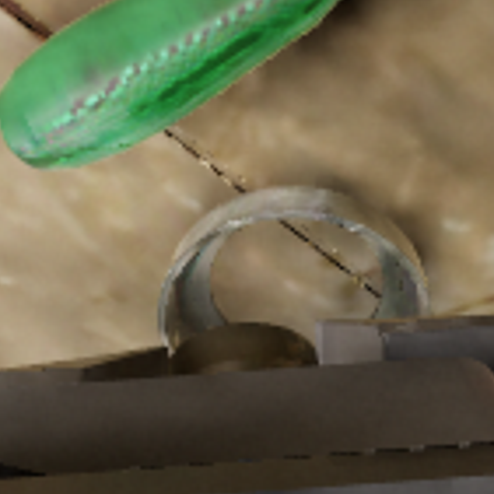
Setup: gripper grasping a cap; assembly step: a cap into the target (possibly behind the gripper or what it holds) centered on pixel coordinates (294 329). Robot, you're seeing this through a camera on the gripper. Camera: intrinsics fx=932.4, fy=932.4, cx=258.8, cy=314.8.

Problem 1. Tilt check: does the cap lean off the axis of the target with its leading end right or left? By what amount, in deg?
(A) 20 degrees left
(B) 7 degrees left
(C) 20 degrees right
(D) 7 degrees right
B
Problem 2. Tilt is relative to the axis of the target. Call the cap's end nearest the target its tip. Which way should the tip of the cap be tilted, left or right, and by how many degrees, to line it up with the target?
Right, 7 degrees
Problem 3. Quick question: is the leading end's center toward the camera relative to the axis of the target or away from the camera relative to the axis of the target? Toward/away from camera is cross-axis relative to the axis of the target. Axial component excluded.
Toward
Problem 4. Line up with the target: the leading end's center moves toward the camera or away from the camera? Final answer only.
Away
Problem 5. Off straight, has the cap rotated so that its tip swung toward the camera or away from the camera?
Toward the camera
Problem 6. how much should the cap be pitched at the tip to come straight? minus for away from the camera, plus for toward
-17°
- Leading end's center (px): (243,363)
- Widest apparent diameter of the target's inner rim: 259 px
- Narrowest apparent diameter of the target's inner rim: 202 px
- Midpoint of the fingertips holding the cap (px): (243,363)
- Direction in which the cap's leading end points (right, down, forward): [-0.06, -0.82, 0.57]
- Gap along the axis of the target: 17.6 mm
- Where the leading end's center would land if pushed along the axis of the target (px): (248,311)
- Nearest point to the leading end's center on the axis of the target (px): (292,381)
